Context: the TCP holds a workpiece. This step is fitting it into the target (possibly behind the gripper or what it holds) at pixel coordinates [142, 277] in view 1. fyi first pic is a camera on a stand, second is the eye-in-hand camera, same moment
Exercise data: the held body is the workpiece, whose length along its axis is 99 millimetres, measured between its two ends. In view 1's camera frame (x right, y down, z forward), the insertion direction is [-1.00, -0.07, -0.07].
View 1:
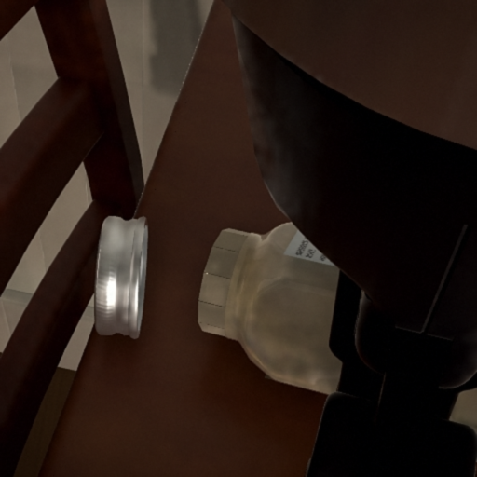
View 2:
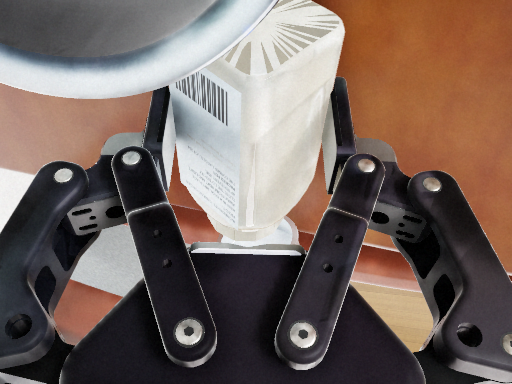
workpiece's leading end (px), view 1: [215, 279]
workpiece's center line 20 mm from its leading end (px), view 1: [273, 292]
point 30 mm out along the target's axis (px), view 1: [231, 283]
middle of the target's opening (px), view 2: [256, 238]
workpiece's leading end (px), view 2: [245, 208]
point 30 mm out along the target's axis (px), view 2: [242, 193]
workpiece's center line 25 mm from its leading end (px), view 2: [247, 174]
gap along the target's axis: 24.5 mm
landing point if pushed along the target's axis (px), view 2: [256, 245]
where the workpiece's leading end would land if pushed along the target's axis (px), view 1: [142, 274]
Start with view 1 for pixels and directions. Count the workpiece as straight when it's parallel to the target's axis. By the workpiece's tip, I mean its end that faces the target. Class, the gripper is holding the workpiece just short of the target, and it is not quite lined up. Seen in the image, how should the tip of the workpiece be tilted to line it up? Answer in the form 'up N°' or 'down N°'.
down 9°
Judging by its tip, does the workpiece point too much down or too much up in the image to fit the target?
up
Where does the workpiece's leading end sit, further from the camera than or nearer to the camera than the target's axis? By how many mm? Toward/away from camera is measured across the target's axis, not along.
4.0 mm nearer
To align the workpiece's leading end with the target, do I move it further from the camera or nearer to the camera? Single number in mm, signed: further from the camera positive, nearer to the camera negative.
4.0
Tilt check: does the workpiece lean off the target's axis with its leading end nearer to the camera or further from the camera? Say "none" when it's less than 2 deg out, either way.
further
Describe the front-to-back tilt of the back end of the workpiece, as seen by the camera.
Leaning toward the camera
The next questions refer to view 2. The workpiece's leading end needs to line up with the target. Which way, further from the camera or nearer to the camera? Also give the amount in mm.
4.1 mm further
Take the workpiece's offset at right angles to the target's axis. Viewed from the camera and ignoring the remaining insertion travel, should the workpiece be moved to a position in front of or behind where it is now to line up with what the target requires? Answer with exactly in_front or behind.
behind
